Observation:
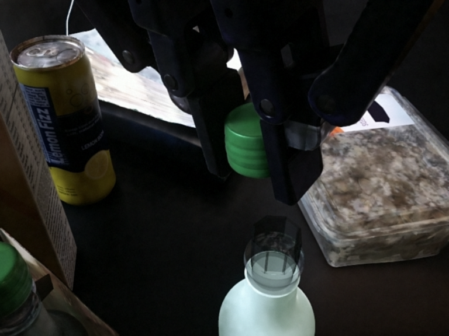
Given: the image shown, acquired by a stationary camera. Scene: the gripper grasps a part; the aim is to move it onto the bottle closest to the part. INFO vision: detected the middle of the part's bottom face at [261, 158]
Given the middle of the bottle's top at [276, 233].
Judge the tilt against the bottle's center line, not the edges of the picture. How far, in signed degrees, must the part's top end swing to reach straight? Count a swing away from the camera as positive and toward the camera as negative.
-4°
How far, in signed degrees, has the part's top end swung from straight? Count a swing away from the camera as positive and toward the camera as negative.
+4°
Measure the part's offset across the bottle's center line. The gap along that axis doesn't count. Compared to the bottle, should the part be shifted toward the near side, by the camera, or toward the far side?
Toward the near side, 9.0 mm.
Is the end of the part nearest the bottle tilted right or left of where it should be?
right
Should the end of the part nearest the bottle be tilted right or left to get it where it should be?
left
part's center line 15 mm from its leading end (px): [259, 124]
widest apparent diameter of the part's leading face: 69 px
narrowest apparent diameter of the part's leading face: 41 px
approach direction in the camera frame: [0.00, 0.74, 0.67]
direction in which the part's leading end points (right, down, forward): [0.10, 0.79, 0.61]
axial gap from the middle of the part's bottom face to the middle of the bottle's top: 31.7 mm
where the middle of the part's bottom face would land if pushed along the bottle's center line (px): [257, 215]
